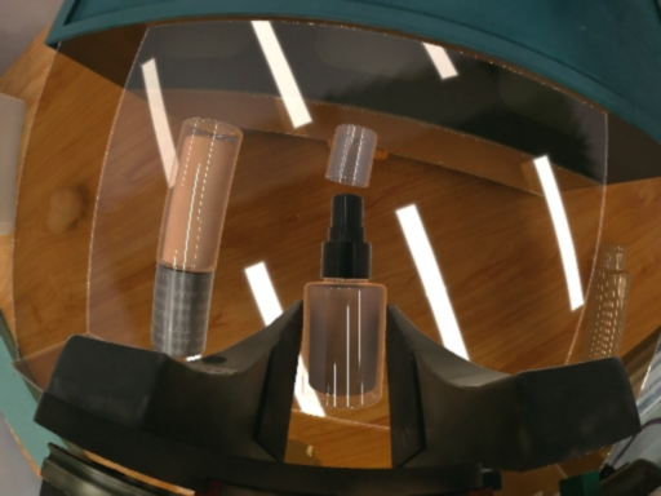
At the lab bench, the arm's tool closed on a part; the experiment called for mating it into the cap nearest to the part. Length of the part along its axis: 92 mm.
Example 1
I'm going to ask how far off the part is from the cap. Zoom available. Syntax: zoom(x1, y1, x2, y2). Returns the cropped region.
zoom(250, 130, 430, 310)
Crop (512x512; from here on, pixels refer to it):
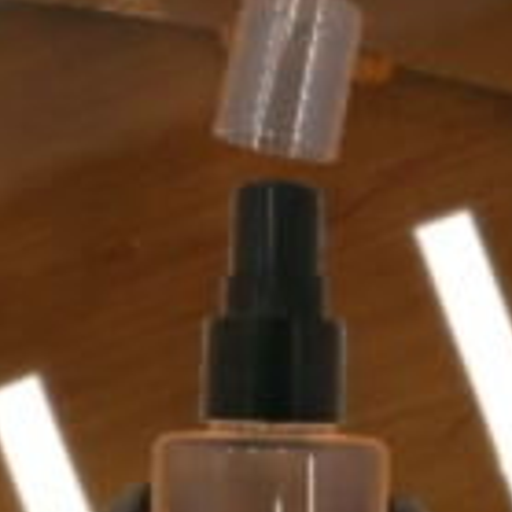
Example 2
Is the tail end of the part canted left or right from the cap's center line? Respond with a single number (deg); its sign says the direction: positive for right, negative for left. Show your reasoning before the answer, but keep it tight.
Leading end at [277, 191]
50 mm back along its center line: [269, 502]
If it were straight, that would be at [213, 487]
The difference has a component of 55.5 px right
At about 6.18 px/mm, that's 55.5 / 6.18 = 9.0 mm
Its tail end leans asin(9.0 / 50) = 10° that way, so its leading end points left
=> 10
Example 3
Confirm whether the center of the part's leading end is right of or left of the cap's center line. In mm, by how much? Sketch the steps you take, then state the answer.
Leading end at [277, 191], cap at [274, 145]
Gap along the axis ≈ 6.2 mm
Pushed straight in, it lands at [284, 154]
Its miss has a component of 11.9 px right
Scale that way ≈ 6.28 px/mm
Offset = 11.9 / 6.28 = 1.9 mm
=> 1.9 mm right
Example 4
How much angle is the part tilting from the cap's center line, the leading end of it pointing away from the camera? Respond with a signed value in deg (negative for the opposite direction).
10
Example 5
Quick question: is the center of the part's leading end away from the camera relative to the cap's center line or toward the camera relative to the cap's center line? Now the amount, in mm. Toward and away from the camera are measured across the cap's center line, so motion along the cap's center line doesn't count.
Hard to tell from this view: somewhere between 5.0 mm toward and 12.0 mm away. A closer look or another angle would help.
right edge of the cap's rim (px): [330, 157]
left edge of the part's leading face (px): [231, 189]
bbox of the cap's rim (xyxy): [219, 131, 330, 159]
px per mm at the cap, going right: 6.4
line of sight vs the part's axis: 75 degrees
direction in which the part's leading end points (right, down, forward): [0.03, -0.99, 0.11]
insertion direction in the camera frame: [0.21, -0.98, -0.07]
